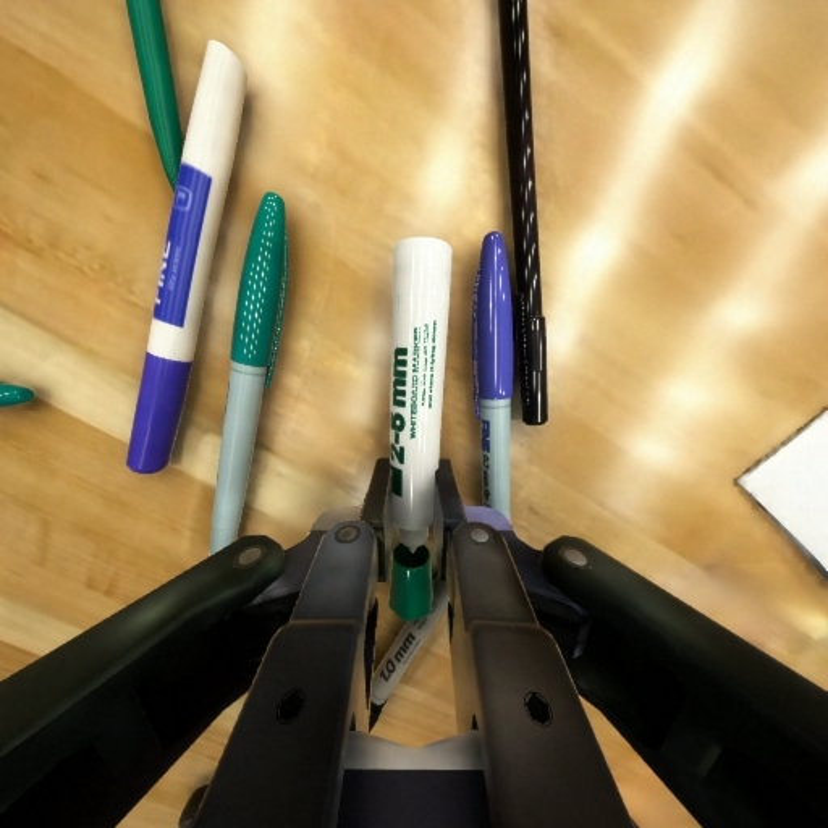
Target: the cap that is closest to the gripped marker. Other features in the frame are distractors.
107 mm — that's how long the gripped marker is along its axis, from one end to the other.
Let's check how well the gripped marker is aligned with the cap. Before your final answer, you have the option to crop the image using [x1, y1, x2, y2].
[290, 430, 460, 600]
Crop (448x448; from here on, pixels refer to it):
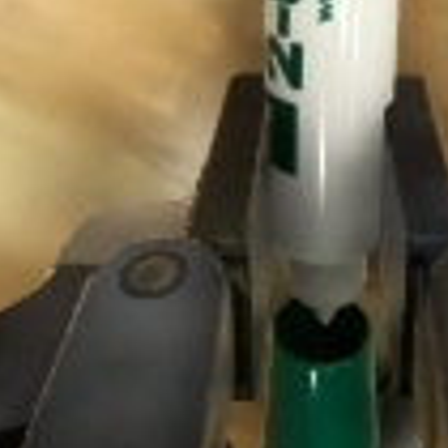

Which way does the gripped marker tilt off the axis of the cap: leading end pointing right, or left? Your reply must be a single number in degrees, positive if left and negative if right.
0

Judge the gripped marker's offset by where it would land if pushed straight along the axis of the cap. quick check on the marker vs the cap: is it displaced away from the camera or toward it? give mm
toward the camera, 2 mm

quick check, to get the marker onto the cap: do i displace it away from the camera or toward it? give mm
away from the camera, 2 mm

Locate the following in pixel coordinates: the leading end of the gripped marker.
[324, 321]

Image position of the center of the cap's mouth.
[321, 327]

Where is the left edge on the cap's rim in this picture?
[275, 325]

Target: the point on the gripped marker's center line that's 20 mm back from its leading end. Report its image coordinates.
[329, 202]

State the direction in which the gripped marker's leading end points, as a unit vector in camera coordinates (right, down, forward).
[-0.03, 0.97, 0.23]

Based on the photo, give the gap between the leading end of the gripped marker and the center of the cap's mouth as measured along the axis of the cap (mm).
3

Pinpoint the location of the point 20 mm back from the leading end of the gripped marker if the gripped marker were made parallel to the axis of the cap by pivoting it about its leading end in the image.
[328, 201]

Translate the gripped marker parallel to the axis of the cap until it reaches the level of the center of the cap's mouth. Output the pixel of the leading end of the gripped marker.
[324, 336]
